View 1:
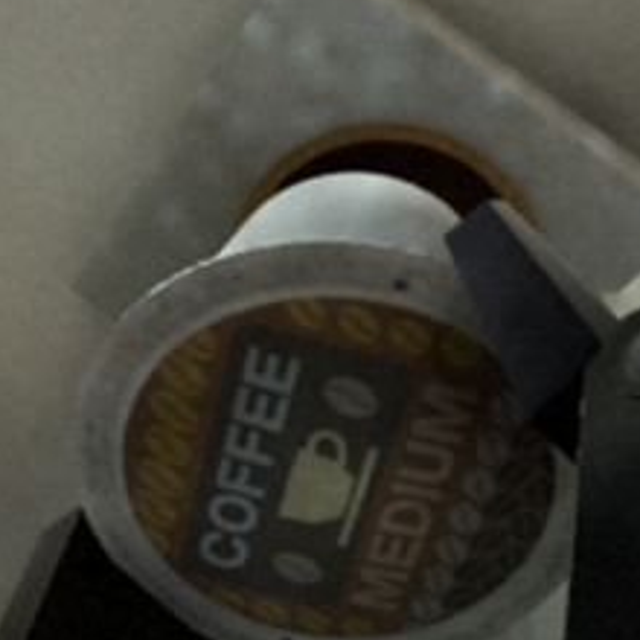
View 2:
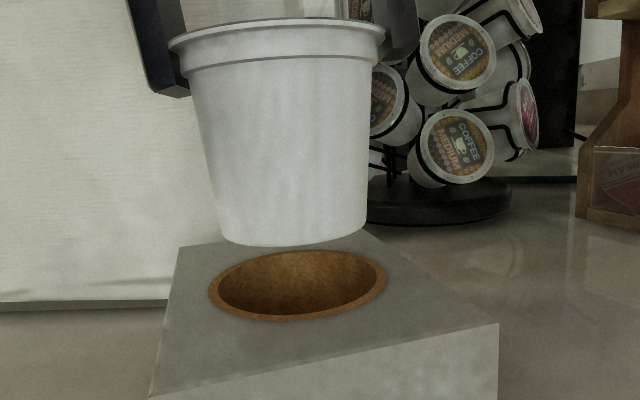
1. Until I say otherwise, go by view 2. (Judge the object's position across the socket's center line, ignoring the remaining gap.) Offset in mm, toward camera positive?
4.5 mm
